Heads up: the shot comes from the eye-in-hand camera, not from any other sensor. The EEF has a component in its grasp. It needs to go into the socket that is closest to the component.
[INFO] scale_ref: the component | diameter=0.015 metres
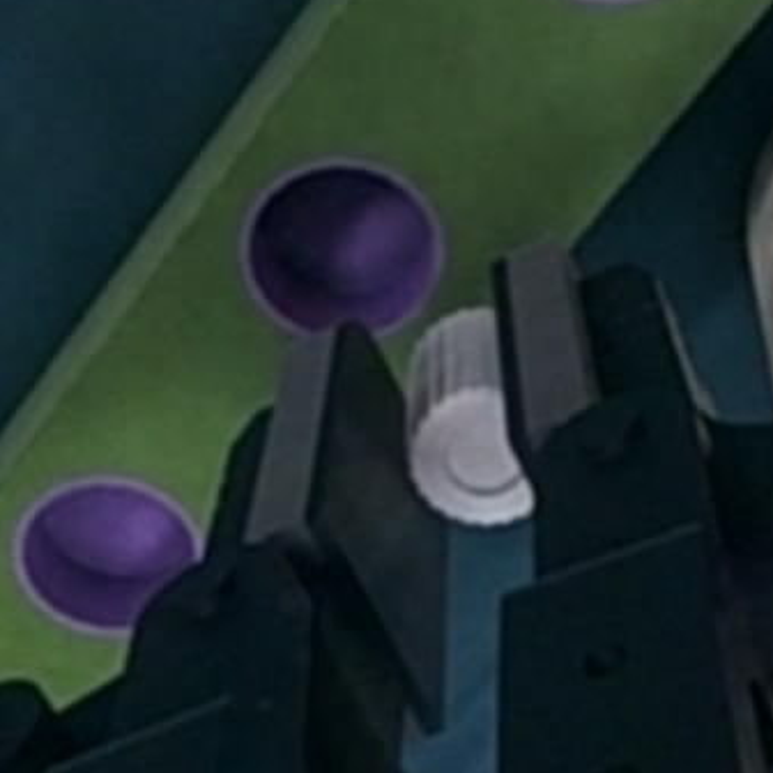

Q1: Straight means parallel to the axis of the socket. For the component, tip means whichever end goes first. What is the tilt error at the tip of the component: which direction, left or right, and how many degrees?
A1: Right, 2°
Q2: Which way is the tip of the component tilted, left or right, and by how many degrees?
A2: Right, 2 degrees
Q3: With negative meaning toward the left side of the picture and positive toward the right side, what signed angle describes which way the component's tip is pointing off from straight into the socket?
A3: +2°
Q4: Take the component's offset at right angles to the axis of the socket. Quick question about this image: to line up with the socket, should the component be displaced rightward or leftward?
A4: It should be displaced leftward.
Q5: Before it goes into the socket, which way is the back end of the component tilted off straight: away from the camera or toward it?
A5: The back end is tilted 4° toward the camera.
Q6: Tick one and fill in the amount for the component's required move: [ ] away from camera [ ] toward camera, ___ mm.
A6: Toward camera, 5 mm
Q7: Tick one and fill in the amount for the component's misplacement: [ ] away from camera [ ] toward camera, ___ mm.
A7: Away from camera, 5 mm
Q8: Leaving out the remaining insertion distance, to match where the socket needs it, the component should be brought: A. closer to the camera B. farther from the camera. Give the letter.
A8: A
